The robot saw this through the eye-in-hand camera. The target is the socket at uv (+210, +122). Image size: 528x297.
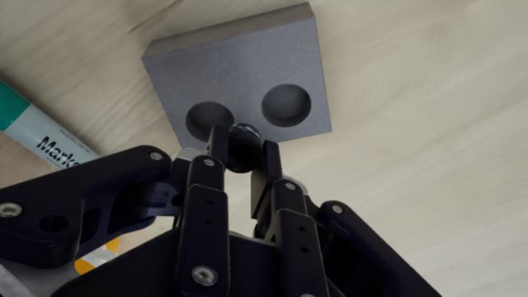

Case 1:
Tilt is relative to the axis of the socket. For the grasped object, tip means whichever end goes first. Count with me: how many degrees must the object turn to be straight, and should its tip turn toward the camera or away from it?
9 degrees, toward the camera.

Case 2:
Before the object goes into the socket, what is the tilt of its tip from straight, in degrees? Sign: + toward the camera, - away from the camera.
-9°

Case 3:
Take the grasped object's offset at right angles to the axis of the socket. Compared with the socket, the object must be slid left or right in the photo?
Left

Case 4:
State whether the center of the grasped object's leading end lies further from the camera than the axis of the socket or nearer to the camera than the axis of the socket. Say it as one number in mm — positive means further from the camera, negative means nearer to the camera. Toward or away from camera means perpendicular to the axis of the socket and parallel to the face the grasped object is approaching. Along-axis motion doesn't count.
0

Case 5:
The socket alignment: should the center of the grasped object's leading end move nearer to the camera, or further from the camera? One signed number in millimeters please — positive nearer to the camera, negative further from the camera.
0

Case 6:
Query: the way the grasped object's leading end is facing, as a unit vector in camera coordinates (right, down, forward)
[-0.03, -0.45, 0.89]

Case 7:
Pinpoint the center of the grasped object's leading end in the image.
(241, 141)

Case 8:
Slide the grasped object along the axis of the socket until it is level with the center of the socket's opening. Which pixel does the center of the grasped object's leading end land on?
(242, 127)

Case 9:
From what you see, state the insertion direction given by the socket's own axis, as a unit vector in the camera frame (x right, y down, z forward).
[-0.02, -0.59, 0.81]

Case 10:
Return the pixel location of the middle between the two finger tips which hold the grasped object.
(241, 150)

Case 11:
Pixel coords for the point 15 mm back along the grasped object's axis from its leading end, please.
(241, 155)

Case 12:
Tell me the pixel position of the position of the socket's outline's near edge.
(211, 101)

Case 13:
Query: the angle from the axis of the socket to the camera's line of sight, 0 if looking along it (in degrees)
33°
